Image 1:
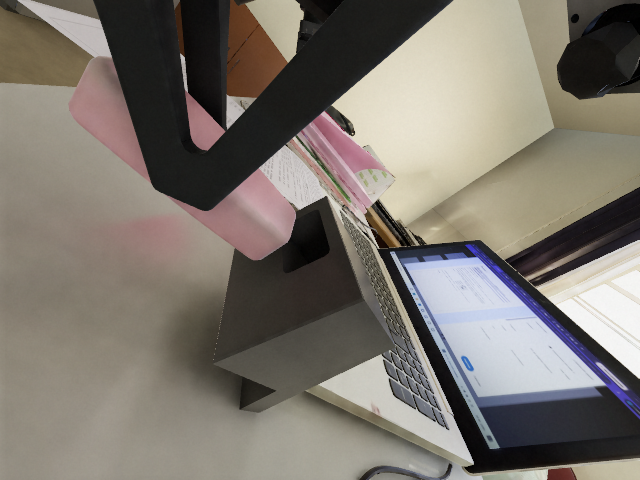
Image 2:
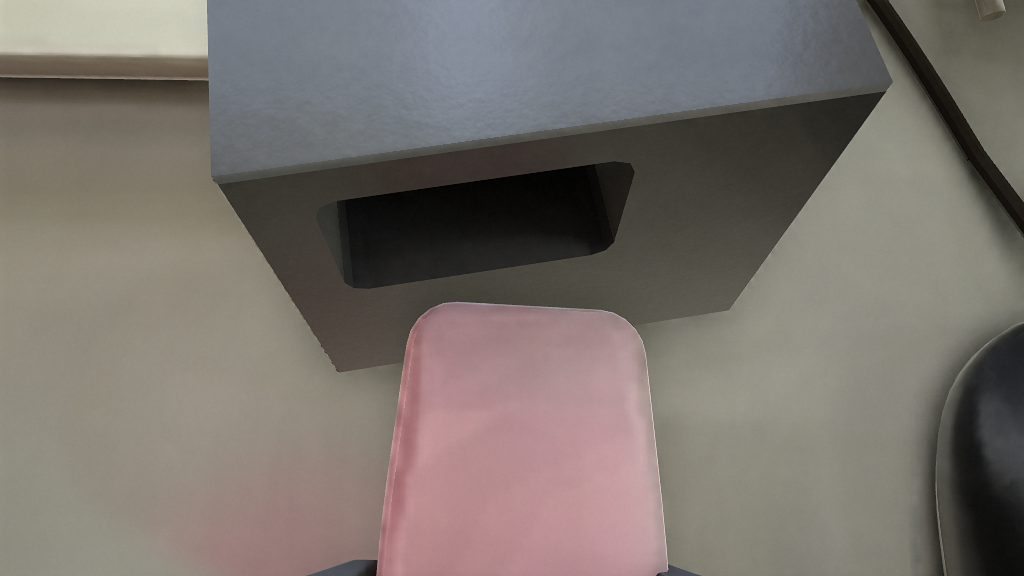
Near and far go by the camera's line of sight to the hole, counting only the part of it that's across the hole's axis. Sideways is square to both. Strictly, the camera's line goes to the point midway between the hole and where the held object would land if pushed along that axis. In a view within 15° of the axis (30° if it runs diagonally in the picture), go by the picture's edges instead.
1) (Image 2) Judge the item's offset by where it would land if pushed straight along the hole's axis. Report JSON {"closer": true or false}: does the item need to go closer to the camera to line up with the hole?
{"closer": true}
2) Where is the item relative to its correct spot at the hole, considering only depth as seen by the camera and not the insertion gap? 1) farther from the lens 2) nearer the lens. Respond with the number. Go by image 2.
1
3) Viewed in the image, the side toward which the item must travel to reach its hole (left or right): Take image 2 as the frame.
Left
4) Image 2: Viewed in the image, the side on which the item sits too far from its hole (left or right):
Right
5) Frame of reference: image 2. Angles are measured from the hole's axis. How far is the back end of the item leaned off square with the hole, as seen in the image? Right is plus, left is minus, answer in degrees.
-10.7°
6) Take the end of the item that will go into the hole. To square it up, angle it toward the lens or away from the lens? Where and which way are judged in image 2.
Away from the lens
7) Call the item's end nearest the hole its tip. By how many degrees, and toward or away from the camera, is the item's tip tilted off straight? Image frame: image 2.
10.2 degrees, toward the camera.
